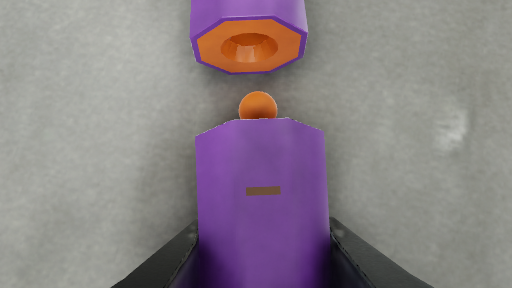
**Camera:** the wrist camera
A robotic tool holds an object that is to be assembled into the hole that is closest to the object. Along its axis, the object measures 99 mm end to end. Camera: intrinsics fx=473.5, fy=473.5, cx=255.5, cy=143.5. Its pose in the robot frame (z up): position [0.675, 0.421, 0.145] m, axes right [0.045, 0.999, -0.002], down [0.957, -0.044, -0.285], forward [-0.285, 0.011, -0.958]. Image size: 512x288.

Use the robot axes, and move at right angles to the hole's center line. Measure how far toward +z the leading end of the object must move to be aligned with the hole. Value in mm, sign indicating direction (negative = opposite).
-1
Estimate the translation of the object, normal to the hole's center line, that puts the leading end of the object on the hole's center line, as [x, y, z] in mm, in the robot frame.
[0.0, -1.6, -0.8]
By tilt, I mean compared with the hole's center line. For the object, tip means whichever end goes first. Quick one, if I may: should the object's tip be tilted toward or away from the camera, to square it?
Toward
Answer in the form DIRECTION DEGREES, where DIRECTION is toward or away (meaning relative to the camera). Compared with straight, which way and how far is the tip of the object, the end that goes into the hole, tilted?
away 2
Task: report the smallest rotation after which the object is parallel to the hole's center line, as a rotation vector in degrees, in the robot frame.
[0, 2, 0]
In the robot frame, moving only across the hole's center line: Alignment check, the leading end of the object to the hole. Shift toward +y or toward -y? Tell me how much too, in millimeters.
-y, 2 mm
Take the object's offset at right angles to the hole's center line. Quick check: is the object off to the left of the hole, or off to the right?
It's off to the right.
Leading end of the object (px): (257, 93)
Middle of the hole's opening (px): (249, 48)
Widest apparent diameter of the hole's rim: 55 px
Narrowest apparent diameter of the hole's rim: 28 px
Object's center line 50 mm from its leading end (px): (265, 272)
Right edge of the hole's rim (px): (277, 46)
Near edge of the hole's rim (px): (248, 33)
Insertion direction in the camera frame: [-0.05, -0.95, 0.31]
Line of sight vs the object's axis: 64 degrees
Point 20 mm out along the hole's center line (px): (252, 110)
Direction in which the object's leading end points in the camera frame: [-0.04, -0.94, 0.34]
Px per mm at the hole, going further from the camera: 1.7
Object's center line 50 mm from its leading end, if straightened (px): (266, 272)
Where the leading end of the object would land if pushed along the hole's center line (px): (254, 46)
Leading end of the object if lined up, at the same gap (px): (251, 94)
